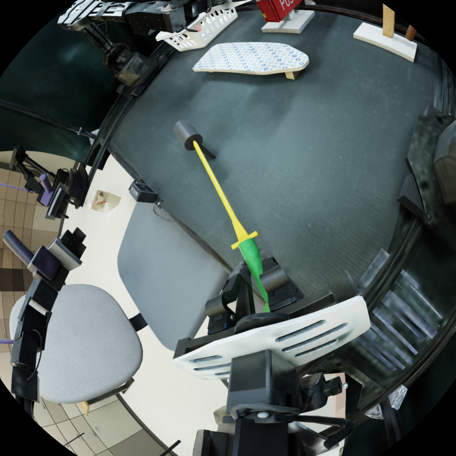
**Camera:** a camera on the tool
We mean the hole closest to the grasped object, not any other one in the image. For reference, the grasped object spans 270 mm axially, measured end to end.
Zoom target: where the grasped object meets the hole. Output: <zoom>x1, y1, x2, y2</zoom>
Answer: <zoom>150, 90, 250, 190</zoom>
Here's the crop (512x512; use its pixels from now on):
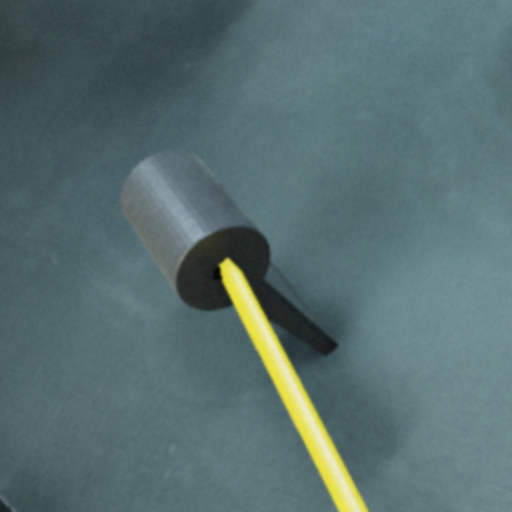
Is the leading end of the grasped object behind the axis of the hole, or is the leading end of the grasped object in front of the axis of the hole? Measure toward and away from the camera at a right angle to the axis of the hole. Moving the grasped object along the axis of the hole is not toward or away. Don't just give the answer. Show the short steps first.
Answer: Leading end at [224, 261], hole at [224, 269]
Gap along the axis ≈ 4.1 mm
Pushed straight in, it lands at [218, 254]
Its miss has a component of 15.6 px toward the viewer
Scale that way ≈ 2.39 px/mm
Offset = 15.6 / 2.39 = 6.5 mm
Answer: In front
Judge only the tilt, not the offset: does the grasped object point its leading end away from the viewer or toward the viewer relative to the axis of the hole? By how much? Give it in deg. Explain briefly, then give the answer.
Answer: If it were straight, the grasped object would be seen about 42° from end-on
It's seen about 45° from end-on
Its back end leans 45 - 42 = 3° away from the viewer, so its leading end points toward the viewer
Answer: 3 degrees toward
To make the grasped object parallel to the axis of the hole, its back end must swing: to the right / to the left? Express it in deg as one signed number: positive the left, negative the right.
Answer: -6
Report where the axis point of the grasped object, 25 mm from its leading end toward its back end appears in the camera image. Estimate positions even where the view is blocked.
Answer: [252, 315]
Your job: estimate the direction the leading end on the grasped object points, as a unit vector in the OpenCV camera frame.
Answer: [-0.42, -0.86, 0.29]
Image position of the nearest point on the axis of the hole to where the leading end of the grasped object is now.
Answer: [229, 276]
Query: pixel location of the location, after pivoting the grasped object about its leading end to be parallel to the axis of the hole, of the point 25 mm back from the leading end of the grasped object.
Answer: [258, 308]
